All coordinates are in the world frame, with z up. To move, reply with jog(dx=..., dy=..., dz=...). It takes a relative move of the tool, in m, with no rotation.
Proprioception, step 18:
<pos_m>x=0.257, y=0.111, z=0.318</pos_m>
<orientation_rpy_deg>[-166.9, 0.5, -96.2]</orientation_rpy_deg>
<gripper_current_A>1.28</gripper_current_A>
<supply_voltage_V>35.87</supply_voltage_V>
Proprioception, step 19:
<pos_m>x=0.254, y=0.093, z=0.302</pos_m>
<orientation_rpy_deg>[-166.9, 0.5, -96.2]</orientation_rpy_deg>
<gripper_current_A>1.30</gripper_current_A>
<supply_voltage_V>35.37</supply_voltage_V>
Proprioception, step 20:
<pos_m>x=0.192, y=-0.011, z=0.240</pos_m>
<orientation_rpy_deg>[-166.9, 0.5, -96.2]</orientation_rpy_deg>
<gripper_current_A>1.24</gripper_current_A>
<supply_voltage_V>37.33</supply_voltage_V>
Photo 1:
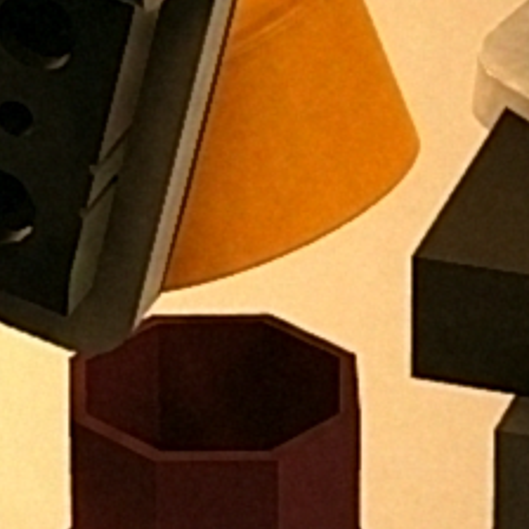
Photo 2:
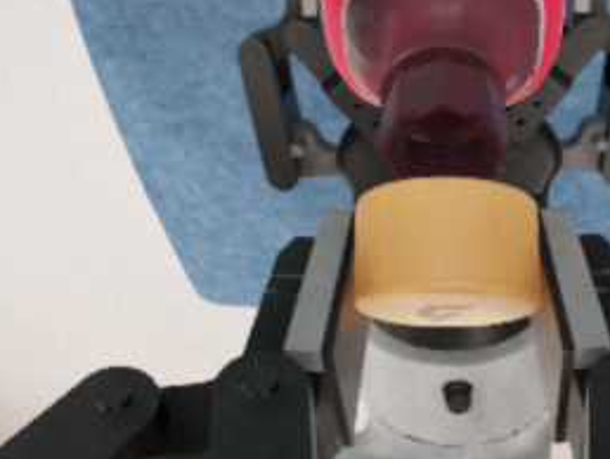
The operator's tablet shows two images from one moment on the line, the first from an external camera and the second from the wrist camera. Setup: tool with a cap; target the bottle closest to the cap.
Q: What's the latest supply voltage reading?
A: 37.33 V
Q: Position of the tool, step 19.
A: x=0.254, y=0.093, z=0.302
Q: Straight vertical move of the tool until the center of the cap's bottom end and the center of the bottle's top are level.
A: jog(dx=0.000, dy=0.000, dz=-0.017)
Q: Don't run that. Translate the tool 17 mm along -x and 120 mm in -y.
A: jog(dx=-0.017, dy=-0.120, dz=0.000)
